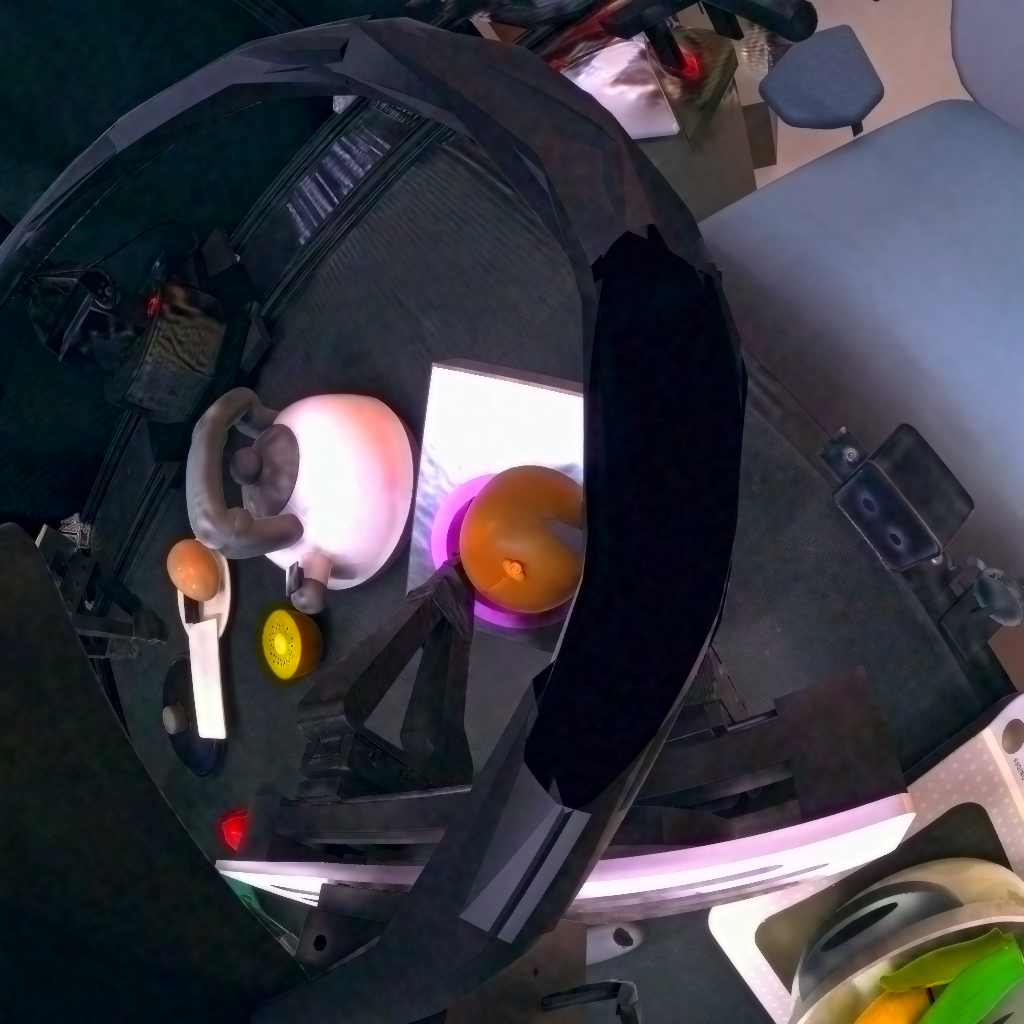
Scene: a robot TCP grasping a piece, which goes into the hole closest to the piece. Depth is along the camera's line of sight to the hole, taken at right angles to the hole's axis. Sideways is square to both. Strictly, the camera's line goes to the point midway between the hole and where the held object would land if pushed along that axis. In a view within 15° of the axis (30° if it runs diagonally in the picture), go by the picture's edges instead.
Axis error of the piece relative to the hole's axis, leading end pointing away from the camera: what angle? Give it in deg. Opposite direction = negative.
0
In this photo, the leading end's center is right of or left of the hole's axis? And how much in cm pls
Right, 0.3 cm
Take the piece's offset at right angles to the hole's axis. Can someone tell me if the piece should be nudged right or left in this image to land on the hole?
It should be nudged left.
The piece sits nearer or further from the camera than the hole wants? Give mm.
Nearer, 15 mm.
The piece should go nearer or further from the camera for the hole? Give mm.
Further, 15 mm.
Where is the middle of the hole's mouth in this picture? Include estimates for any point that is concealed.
[511, 555]
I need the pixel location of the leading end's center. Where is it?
[537, 528]
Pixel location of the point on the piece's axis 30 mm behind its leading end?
[516, 566]
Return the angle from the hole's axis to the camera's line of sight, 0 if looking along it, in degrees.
29°
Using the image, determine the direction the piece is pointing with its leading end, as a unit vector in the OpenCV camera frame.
[0.25, -0.34, 0.91]
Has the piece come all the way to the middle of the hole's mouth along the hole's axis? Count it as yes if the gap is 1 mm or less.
Yes
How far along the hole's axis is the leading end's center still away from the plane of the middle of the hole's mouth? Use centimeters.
0.0 cm
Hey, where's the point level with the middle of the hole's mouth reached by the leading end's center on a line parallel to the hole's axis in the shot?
[537, 528]
